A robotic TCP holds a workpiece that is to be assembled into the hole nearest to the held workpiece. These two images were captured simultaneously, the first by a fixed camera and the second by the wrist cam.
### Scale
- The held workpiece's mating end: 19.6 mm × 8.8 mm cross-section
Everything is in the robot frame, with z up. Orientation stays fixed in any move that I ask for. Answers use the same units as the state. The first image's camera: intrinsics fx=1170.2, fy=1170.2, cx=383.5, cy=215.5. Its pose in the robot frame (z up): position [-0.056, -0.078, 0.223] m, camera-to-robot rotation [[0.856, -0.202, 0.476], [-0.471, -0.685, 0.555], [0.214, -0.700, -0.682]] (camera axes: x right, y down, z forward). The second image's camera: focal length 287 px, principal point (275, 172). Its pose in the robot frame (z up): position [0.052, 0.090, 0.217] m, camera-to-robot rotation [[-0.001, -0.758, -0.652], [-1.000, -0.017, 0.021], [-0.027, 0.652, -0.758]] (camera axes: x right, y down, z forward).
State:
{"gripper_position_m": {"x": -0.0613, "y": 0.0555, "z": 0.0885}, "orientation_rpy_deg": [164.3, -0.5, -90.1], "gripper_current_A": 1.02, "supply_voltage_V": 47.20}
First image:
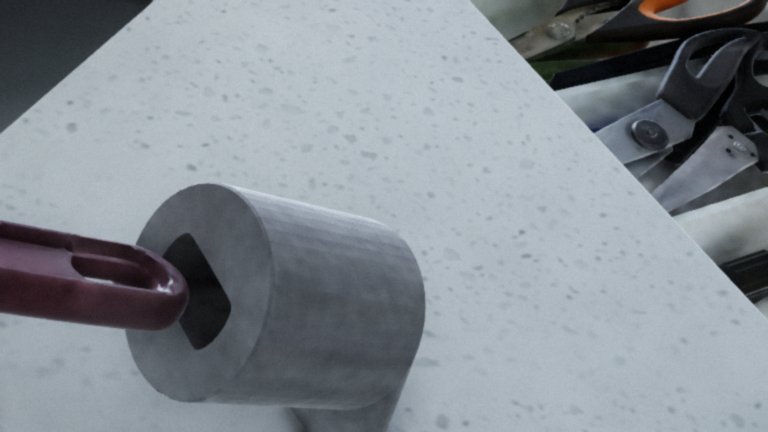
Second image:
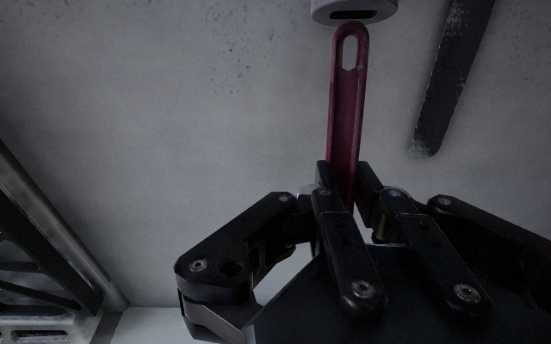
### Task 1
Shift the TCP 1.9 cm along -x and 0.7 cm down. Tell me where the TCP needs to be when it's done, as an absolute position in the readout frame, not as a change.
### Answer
{"x": -0.0803, "y": 0.0555, "z": 0.0815}

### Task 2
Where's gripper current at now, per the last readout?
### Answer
1.02 A
